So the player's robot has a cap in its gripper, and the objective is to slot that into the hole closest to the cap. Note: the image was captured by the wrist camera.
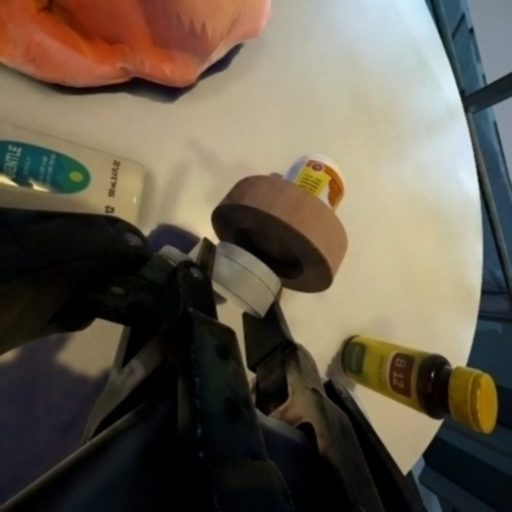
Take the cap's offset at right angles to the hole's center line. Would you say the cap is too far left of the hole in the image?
Yes

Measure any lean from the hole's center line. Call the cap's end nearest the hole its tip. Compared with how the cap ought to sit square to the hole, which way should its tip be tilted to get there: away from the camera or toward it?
Away from the camera

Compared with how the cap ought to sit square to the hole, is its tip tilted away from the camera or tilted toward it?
Toward it

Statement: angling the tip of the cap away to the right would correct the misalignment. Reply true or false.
false

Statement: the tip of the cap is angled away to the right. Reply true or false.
true

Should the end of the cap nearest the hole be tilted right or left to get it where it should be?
left

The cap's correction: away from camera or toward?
Away from the camera.

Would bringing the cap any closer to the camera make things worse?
Yes

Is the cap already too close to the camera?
Yes
